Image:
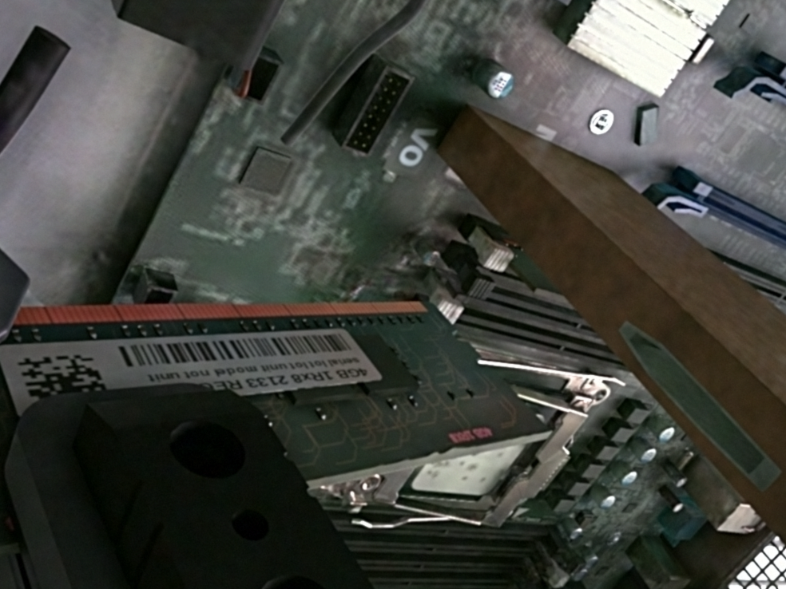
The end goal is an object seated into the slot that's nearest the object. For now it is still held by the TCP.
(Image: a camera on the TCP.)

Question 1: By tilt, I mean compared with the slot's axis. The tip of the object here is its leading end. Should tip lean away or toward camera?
toward
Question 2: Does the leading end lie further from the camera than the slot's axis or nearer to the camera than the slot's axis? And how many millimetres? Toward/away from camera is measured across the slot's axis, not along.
12.4 mm further
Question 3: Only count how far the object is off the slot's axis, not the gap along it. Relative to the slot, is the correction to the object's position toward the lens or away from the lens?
Toward the lens
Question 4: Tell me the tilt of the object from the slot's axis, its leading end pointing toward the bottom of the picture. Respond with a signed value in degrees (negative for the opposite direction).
-12
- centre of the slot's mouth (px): (689, 395)
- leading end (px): (485, 364)
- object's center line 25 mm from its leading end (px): (368, 377)
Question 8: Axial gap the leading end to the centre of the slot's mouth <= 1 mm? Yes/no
no
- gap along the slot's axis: 36.3 mm
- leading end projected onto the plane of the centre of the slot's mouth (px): (627, 396)
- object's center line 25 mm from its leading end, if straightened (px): (358, 336)
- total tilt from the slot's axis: 14°
